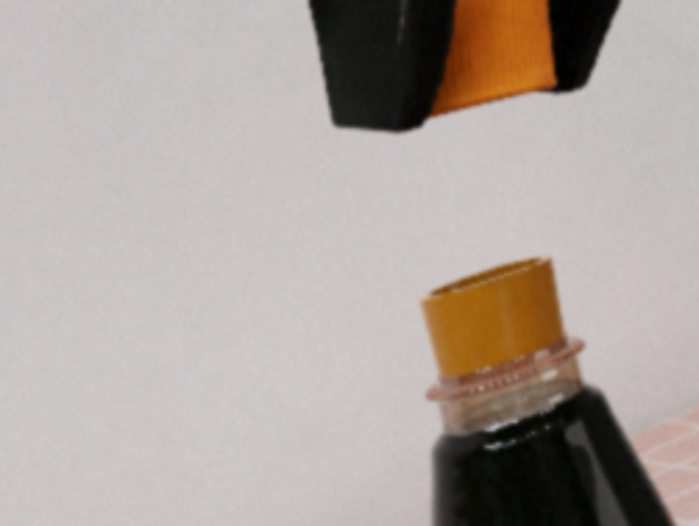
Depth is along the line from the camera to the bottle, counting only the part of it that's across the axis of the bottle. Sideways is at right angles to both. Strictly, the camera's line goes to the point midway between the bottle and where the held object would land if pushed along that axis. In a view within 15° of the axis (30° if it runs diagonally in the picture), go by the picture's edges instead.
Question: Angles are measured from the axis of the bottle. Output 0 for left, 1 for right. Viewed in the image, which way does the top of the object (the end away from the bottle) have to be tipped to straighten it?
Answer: 0
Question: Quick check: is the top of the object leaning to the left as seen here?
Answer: No.
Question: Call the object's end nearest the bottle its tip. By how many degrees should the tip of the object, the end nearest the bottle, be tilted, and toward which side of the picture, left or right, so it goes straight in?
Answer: 2° to the right
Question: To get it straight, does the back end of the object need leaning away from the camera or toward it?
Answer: Away from the camera
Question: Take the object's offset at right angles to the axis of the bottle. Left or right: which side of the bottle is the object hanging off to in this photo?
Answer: right
